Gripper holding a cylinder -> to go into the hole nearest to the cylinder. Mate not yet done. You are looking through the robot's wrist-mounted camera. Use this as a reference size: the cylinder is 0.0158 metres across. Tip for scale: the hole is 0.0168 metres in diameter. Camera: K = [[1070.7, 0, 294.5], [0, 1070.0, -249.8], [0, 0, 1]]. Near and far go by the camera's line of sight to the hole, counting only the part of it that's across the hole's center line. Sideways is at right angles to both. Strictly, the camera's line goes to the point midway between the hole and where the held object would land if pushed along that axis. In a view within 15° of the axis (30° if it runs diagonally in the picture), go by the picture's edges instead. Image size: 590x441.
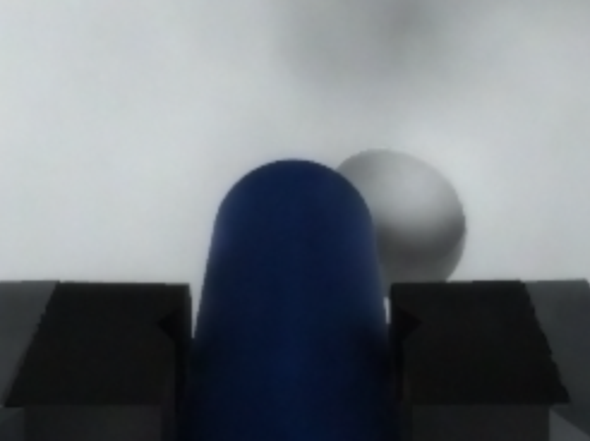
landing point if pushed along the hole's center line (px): (330, 170)
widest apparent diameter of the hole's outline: 156 px
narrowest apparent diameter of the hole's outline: 140 px
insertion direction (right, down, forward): [0.23, 0.03, 0.97]
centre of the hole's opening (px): (390, 223)
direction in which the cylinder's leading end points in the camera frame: [0.01, -0.01, 1.00]

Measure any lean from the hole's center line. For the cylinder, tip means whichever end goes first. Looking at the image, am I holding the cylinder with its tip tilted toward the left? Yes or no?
Yes

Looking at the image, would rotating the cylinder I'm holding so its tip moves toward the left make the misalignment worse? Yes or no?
Yes
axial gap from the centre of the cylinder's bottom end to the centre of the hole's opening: 18.5 mm
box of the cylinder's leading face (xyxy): [212, 157, 374, 317]

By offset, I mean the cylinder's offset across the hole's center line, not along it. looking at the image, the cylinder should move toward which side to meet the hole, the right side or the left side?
the right side

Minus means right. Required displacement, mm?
-8.5 mm
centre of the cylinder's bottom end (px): (293, 237)

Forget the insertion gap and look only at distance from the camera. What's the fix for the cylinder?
Move it away from the camera.

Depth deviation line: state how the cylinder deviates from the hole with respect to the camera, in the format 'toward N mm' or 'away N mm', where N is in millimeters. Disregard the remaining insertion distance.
toward 2.1 mm
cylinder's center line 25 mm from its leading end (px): (290, 394)
